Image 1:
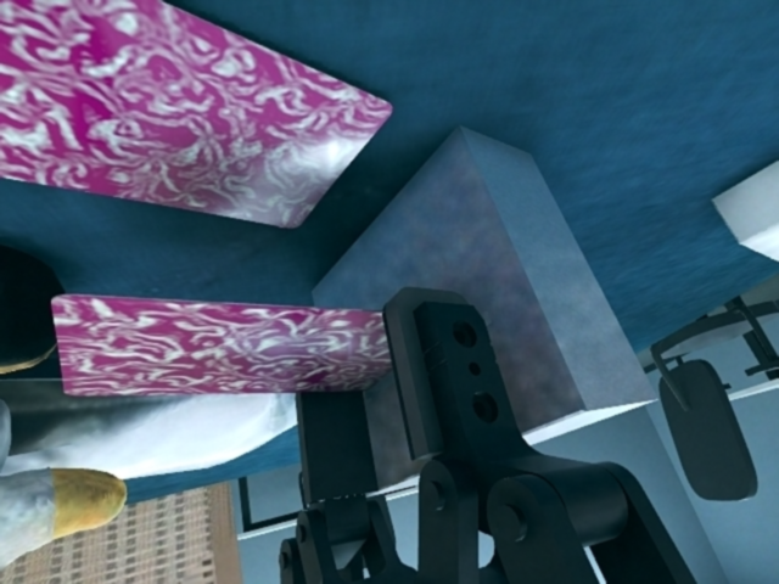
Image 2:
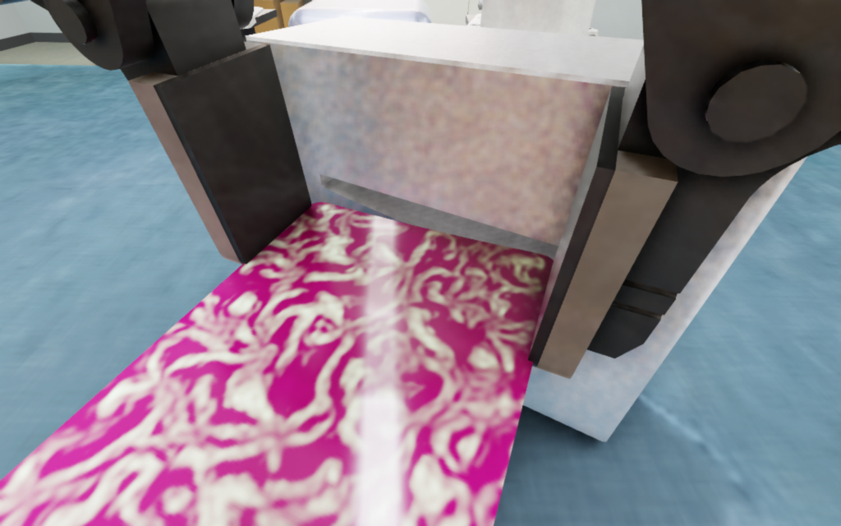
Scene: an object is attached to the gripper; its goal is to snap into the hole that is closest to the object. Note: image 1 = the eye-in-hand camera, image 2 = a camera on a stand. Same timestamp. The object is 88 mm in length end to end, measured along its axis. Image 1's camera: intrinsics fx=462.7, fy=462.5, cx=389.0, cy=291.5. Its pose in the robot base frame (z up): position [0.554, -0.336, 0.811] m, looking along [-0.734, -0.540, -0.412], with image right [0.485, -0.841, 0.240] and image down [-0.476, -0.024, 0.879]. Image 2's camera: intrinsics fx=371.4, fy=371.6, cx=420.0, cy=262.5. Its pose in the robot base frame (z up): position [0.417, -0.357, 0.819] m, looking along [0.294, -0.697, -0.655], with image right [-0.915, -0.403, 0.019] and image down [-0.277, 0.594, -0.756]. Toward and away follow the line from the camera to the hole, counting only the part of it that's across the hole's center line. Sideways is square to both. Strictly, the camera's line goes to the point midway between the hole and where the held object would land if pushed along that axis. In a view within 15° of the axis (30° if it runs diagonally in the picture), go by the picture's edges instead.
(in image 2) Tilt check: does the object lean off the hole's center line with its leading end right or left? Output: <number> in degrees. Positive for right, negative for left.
-7
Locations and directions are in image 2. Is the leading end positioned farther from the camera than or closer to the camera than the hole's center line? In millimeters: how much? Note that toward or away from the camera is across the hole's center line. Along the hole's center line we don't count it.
Closer, 0.1 mm
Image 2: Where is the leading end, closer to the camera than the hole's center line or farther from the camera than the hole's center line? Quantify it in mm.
Closer, 0.1 mm
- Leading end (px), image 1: (408, 357)
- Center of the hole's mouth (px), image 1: (416, 357)
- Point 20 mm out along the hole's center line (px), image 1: (363, 358)
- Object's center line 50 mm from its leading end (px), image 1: (242, 356)
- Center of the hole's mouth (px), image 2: (430, 220)
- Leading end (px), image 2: (423, 227)
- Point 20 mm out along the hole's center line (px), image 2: (381, 271)
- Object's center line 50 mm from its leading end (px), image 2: (274, 449)
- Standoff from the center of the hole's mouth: 3.3 mm
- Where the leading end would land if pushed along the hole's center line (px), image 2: (430, 219)
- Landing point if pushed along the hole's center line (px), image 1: (416, 357)
